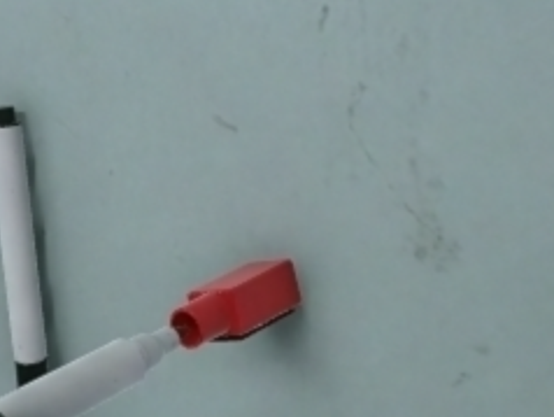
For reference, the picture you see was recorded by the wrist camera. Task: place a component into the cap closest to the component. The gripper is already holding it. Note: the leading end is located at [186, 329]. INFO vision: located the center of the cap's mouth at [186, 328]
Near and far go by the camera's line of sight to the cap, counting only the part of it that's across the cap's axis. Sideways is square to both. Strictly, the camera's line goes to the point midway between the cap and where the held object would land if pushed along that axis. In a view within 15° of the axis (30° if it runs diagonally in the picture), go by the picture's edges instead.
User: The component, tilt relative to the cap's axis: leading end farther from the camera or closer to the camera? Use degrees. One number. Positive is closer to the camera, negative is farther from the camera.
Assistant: -0.7
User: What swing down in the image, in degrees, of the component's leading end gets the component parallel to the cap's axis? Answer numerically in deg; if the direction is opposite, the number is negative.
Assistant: 0.3
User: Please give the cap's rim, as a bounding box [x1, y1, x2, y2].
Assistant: [172, 311, 199, 345]
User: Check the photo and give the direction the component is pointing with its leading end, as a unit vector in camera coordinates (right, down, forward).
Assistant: [0.63, -0.22, 0.75]
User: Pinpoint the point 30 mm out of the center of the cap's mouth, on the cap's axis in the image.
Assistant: [89, 379]
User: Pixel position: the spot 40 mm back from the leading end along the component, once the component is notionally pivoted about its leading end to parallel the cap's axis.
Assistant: [43, 404]
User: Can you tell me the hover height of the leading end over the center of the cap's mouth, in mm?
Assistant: 10 mm
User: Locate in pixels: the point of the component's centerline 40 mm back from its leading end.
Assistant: [46, 405]
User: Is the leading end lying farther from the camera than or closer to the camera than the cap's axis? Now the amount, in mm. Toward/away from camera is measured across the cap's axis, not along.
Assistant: closer, 10 mm
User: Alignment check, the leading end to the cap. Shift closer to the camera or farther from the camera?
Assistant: farther
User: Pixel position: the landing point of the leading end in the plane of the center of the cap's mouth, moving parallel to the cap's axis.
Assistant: [216, 313]
